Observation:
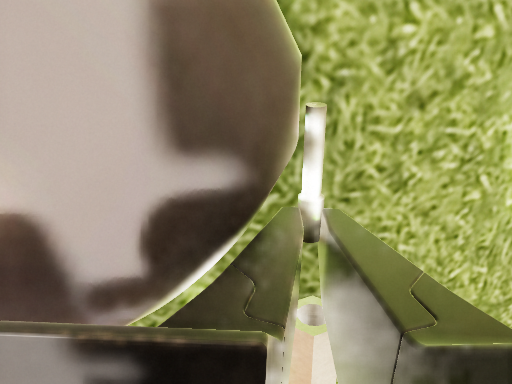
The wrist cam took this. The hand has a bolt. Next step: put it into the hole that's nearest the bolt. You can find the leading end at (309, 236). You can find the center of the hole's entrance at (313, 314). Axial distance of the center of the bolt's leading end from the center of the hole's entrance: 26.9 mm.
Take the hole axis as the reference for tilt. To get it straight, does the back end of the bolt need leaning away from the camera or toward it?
Toward the camera
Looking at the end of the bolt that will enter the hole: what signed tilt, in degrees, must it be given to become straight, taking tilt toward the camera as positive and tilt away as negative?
-2°
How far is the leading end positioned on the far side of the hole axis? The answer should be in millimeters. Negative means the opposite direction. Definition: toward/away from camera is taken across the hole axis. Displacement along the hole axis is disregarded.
-4.3
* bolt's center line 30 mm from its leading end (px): (315, 109)
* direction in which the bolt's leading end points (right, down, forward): [0.00, 0.91, 0.42]
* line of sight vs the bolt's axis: 60 deg
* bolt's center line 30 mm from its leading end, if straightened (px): (314, 111)
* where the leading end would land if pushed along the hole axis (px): (304, 325)
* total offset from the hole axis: 4.7 mm
